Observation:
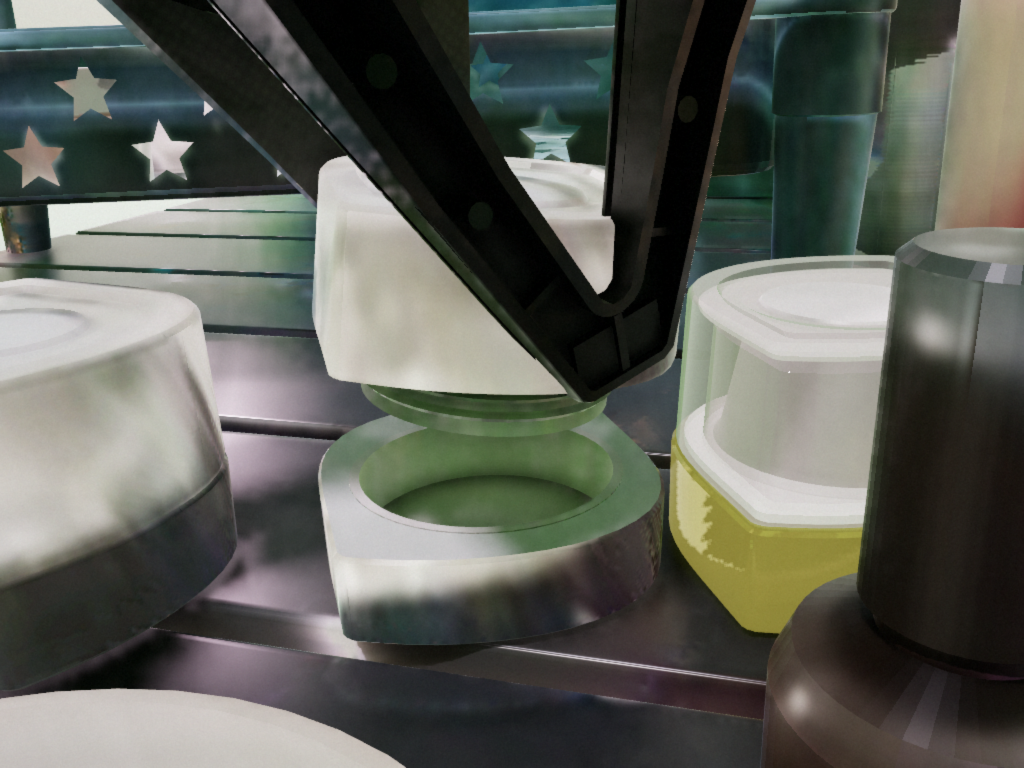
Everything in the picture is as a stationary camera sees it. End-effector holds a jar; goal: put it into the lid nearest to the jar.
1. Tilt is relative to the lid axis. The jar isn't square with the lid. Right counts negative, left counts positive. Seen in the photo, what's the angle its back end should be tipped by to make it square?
6°
